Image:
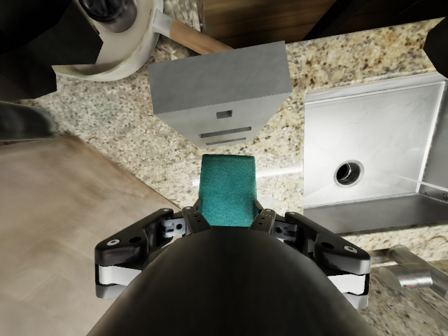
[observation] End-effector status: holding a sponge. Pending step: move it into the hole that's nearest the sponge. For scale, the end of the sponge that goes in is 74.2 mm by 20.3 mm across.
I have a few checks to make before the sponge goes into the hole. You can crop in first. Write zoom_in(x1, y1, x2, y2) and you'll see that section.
zoom_in(150, 100, 310, 260)
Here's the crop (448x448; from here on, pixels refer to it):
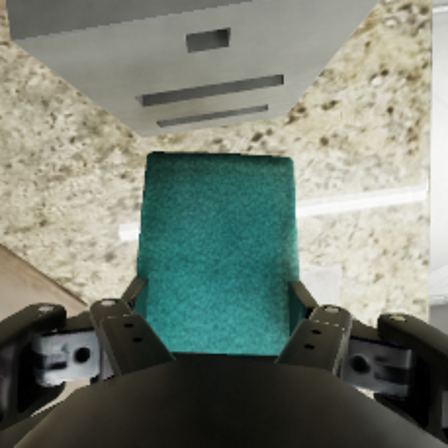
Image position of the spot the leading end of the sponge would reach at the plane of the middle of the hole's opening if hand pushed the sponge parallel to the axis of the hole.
[211, 90]
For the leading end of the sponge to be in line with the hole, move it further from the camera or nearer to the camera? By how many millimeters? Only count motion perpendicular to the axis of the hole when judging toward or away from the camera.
Can't tell exactly from this view: somewhere between 10.0 mm nearer and 5.0 mm further. A closer look or another angle would help.
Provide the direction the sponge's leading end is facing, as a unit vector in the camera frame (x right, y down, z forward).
[0.02, -0.96, 0.26]
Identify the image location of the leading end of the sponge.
[221, 158]
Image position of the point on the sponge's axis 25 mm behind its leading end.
[221, 207]
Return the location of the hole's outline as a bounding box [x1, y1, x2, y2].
[134, 75, 283, 106]
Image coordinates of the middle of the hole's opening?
[211, 90]
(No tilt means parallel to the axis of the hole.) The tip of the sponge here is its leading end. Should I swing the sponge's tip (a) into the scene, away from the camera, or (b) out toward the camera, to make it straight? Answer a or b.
b
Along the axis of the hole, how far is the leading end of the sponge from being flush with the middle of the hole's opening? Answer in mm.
34.1 mm
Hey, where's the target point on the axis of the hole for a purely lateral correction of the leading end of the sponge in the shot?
[221, 158]
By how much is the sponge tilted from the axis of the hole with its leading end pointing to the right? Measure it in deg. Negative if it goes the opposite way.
9
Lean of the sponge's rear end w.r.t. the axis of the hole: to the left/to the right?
left
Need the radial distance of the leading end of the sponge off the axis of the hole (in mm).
0.6
